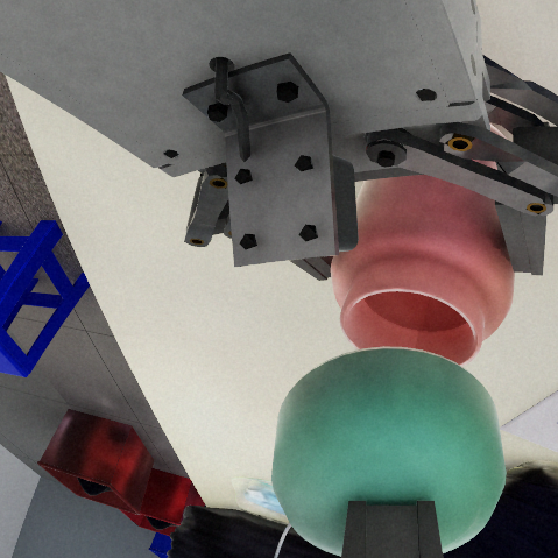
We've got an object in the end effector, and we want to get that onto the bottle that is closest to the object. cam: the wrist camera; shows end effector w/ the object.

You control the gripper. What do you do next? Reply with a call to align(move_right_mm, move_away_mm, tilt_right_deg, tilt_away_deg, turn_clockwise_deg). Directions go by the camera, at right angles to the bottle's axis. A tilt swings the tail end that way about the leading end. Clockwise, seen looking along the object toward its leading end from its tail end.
align(0.1, 8.9, -10, 19, 0)
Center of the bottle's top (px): (409, 334)
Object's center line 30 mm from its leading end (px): (389, 500)
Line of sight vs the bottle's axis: 53 degrees
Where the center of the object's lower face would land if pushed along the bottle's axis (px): (412, 321)
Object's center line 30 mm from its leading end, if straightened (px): (368, 511)
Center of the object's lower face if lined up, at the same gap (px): (385, 439)
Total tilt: 21 degrees
